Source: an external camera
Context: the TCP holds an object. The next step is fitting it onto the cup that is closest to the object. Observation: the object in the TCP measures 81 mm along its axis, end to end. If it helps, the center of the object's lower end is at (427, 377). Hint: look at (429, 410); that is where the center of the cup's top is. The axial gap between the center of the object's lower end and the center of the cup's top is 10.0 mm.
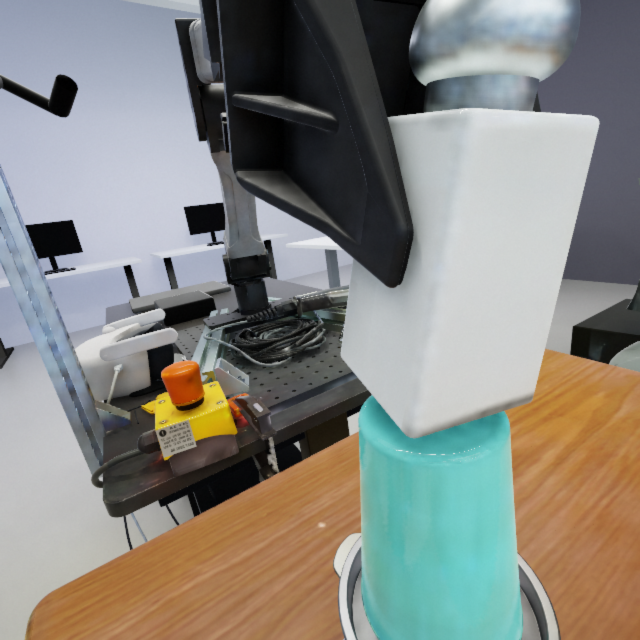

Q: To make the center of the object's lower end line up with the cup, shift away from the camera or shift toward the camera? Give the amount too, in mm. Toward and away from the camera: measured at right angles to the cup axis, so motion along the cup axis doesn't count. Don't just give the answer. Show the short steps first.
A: Lower end at (427, 377), cup at (429, 410)
Gap along the axis ≈ 10.0 mm
Pushed straight on, it lands at (428, 410)
Its miss has a component of 0.1 px away from the camera
Scale that way ≈ 2.09 px/mm
Offset = 0.1 / 2.09 = 0.0 mm
So: 0.0 mm

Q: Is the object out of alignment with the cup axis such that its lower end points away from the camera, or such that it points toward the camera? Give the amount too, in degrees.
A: away, 6°

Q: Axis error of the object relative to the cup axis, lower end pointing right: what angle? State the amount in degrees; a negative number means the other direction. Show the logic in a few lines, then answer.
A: Lower end at (427, 377)
50 mm back along its center line: (465, 167)
If it were straight, that would be at (418, 170)
The difference has a component of 45.3 px right
At about 5.16 px/mm, that's 45.3 / 5.16 = 8.8 mm
Its back end leans asin(8.8 / 50) = 10° that way, so its lower end points left
So: -10
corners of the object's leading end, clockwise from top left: (338, 355), (439, 335), (535, 402), (409, 442)
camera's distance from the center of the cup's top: 10.2 cm
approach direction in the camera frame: [0.13, 0.94, 0.30]
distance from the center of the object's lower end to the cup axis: 0.1 mm
